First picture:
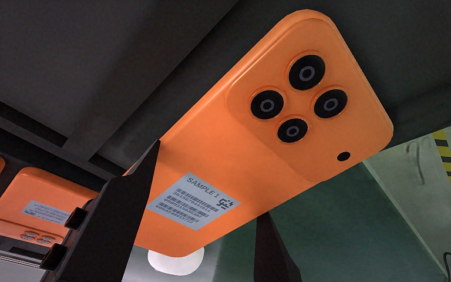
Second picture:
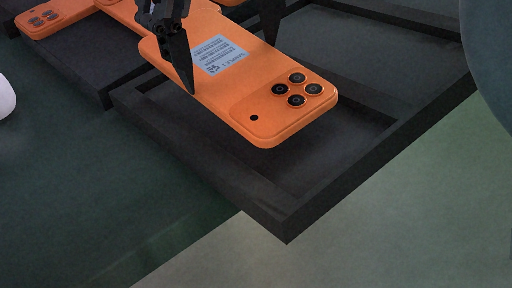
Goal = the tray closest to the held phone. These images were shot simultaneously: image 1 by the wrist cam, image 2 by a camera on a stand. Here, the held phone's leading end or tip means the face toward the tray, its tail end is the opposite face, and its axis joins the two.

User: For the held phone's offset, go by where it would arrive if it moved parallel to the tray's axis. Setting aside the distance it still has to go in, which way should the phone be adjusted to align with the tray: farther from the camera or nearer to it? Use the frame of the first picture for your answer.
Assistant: Nearer
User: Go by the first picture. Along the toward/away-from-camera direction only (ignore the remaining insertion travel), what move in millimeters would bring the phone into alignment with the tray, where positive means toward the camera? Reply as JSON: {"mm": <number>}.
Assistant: {"mm": 10.7}
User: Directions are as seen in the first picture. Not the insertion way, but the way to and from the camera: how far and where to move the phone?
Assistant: 10.7 mm closer to the camera
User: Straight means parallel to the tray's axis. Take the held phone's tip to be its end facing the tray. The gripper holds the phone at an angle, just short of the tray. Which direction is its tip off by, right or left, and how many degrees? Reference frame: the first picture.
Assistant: Left, 7 degrees
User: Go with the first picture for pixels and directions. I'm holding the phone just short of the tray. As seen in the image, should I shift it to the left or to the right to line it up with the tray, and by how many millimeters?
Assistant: To the right, 5.7 mm
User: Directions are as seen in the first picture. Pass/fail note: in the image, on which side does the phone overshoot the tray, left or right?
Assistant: Left
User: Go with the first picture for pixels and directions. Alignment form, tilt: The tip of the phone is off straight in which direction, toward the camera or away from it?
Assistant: The tip is off straight by 9° away from the camera.
